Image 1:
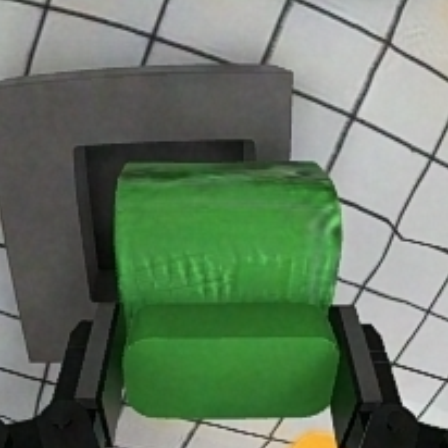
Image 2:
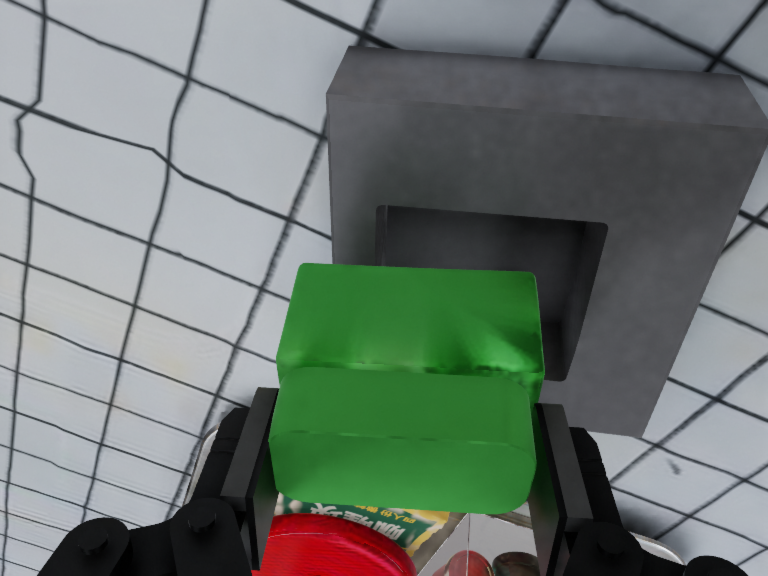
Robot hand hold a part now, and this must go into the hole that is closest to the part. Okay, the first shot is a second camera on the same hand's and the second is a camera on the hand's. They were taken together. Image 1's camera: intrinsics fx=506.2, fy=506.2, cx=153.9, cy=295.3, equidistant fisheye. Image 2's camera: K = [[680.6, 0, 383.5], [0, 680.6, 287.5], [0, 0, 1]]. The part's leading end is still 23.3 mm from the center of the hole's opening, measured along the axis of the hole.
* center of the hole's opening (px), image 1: (166, 225)
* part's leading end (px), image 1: (221, 248)
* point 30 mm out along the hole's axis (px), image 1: (167, 259)
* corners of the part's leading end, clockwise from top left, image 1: (123, 161), (317, 160), (303, 324), (136, 324)
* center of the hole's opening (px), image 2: (478, 299)
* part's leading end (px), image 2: (412, 345)
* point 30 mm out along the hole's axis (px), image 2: (475, 367)
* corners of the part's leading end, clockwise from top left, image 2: (299, 257), (537, 269), (506, 417), (312, 405)
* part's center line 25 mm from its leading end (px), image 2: (409, 411)
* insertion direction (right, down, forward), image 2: [0.14, -0.64, 0.75]
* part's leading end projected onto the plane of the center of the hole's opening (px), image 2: (420, 294)
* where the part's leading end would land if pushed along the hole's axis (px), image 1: (214, 223)
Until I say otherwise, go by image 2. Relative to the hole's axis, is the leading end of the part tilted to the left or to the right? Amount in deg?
left, 4 degrees
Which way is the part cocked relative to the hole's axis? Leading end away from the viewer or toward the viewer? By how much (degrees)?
toward, 1 degree
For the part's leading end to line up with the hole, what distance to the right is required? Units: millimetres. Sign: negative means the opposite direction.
18.8
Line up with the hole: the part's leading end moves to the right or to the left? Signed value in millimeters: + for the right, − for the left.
18.8
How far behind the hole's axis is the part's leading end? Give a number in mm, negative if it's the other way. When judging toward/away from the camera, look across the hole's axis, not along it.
0.4
